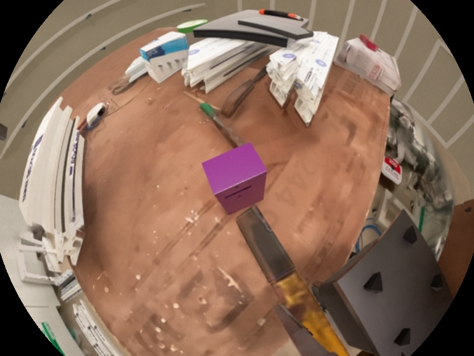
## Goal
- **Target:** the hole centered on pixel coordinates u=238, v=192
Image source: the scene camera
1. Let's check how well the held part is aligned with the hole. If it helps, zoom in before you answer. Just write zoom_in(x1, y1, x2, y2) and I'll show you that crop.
zoom_in(150, 150, 300, 300)
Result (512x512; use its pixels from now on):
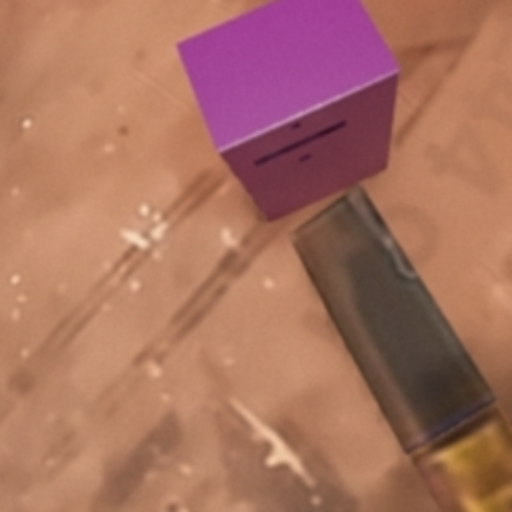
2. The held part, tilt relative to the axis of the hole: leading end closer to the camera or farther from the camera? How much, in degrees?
15.5° farther
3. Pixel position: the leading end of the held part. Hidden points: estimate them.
(324,210)
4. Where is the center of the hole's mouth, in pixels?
(300,143)
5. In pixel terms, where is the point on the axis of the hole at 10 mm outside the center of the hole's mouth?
(317,178)
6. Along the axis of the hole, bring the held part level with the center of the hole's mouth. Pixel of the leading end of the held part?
(299,156)
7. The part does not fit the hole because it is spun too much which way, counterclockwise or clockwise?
counterclockwise
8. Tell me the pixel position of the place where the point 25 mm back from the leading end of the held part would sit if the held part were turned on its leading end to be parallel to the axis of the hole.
(366,299)
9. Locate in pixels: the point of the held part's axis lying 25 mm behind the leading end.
(370,290)
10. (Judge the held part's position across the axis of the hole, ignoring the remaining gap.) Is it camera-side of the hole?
No.
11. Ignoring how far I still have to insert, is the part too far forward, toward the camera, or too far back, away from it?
It's too far back.
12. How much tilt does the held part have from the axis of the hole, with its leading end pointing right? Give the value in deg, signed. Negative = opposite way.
-4.3
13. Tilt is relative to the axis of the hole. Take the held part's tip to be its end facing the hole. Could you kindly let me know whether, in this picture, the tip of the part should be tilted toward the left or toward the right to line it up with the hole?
The tip should be tilted toward the right.
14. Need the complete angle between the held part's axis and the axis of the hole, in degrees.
16.1
